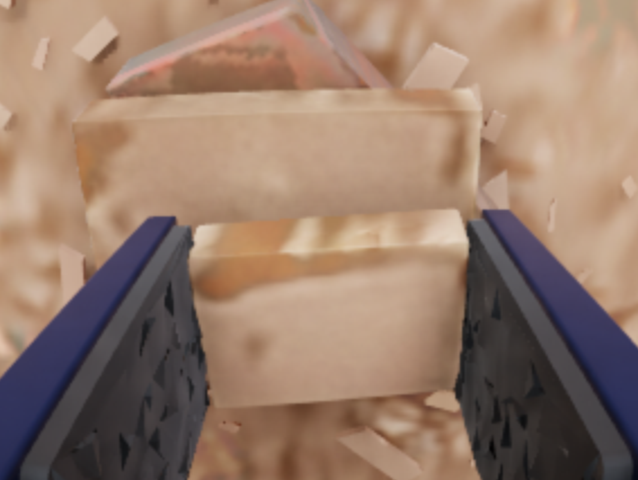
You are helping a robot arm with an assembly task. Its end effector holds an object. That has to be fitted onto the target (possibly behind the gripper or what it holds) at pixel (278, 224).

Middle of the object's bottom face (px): [331, 296]
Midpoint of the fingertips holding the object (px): [330, 315]
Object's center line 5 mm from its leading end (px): [331, 318]
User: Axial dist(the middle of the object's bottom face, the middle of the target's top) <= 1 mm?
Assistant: No
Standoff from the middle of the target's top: 8 mm
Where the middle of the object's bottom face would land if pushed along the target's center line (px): [331, 261]
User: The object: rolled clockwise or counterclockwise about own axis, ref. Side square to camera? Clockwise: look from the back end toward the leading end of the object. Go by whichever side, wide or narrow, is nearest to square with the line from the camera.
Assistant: Counterclockwise
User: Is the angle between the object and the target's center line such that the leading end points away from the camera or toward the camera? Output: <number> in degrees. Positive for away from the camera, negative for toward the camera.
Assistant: 2
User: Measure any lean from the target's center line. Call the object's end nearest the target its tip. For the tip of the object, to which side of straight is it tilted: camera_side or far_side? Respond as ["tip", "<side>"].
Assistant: ["tip", "far_side"]
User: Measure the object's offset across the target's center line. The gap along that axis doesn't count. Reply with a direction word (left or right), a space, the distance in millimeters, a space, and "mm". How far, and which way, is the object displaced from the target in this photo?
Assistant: right 8 mm
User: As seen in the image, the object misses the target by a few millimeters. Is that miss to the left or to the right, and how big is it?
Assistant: To the right, 8 mm
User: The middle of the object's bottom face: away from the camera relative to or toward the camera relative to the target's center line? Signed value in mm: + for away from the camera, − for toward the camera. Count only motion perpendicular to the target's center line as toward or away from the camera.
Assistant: 5
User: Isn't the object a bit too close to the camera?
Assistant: No
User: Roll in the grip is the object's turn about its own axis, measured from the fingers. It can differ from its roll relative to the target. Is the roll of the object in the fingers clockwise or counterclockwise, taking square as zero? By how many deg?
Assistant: Counterclockwise, 3 degrees
